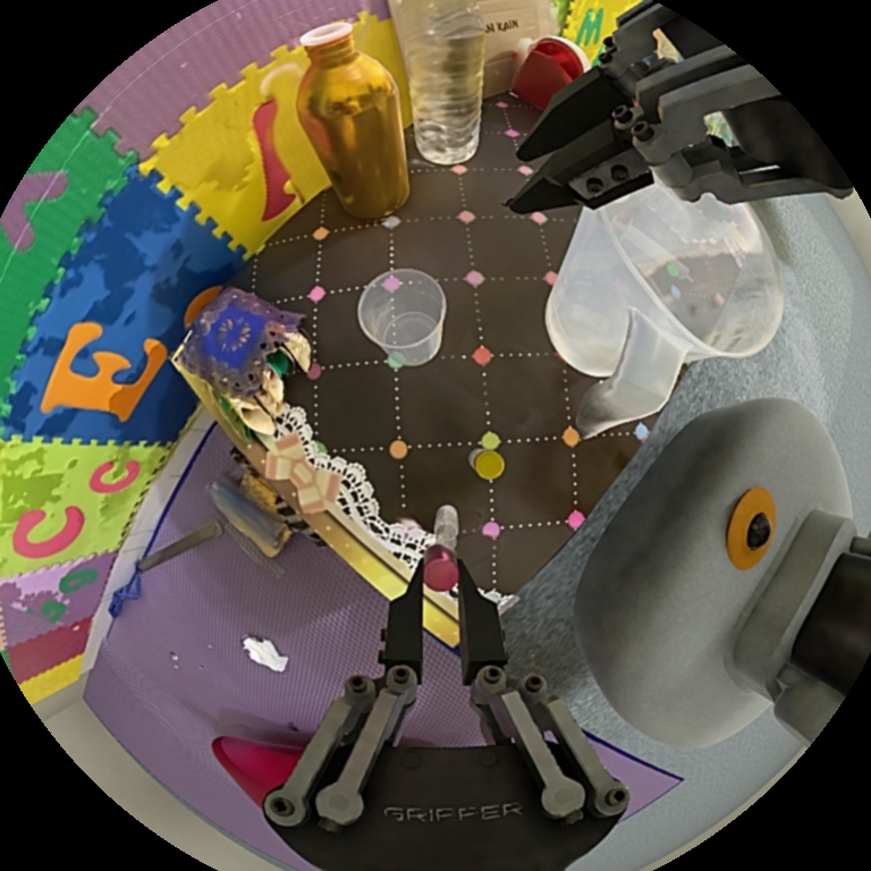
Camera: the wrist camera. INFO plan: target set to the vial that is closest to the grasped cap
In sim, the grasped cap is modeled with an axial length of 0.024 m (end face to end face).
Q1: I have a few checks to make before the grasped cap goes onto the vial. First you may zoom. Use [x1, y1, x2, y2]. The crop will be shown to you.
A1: [370, 500, 490, 620]
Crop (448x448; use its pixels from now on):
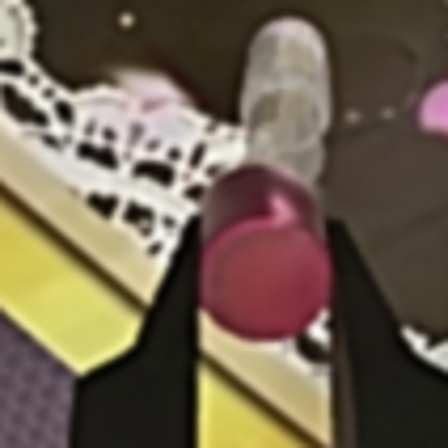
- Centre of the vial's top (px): (283, 156)
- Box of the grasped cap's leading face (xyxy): [195, 162, 318, 276]
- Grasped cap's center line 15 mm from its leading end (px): (262, 258)
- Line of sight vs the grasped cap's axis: 19°
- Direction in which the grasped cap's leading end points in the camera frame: [-0.03, 0.03, 1.00]
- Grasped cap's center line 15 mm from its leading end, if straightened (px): (253, 259)
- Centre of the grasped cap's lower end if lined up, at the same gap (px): (281, 217)
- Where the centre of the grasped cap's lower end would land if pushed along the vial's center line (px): (263, 158)
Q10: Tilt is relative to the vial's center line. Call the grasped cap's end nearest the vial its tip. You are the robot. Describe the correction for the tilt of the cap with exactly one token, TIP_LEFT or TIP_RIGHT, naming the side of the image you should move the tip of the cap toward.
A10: TIP_RIGHT
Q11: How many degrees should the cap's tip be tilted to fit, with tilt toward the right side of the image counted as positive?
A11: 4°
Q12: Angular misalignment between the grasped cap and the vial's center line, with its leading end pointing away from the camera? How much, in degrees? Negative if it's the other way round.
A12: 1
